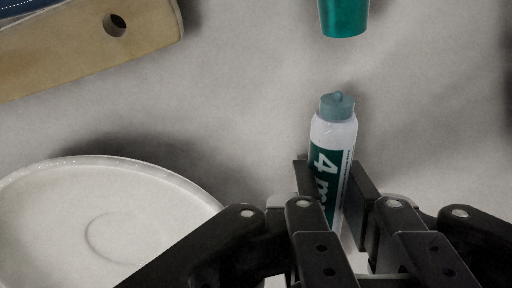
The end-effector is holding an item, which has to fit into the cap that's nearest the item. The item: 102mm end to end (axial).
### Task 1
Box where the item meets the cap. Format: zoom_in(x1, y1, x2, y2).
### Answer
zoom_in(180, 0, 420, 240)
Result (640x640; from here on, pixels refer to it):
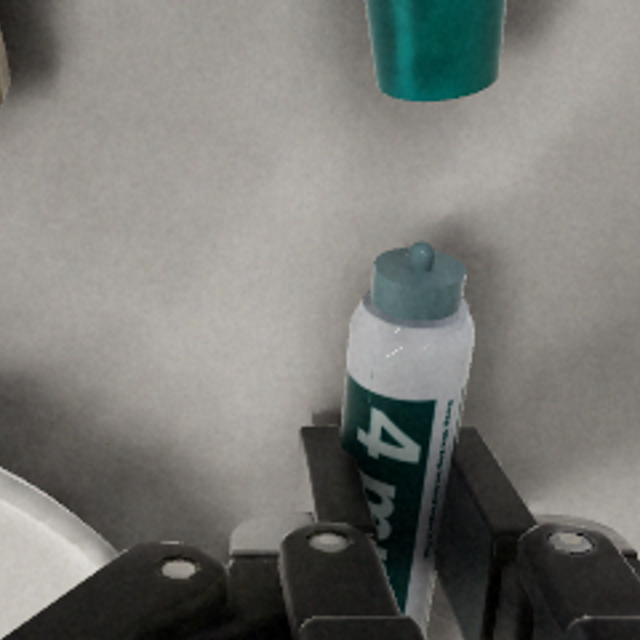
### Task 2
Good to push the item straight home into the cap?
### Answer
Not yet. Tilt the item's rear end 8° right and 5° away from the camera, pivoting on its leading end. Move the item 2 mm right. Then slide it straight in.
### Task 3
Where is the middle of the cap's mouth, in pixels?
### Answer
(437, 79)
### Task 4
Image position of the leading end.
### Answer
(422, 242)
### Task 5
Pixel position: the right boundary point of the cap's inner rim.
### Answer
(494, 74)
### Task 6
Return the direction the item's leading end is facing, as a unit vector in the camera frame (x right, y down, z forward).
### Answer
[0.01, -0.85, -0.53]
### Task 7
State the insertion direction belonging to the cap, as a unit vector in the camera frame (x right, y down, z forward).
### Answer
[-0.15, -0.81, -0.57]
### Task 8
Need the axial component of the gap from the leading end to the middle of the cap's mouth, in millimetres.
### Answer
23 mm
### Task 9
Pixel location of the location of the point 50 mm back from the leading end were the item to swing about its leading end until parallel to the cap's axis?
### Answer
(432, 513)
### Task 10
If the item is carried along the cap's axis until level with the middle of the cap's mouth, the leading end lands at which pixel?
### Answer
(417, 80)
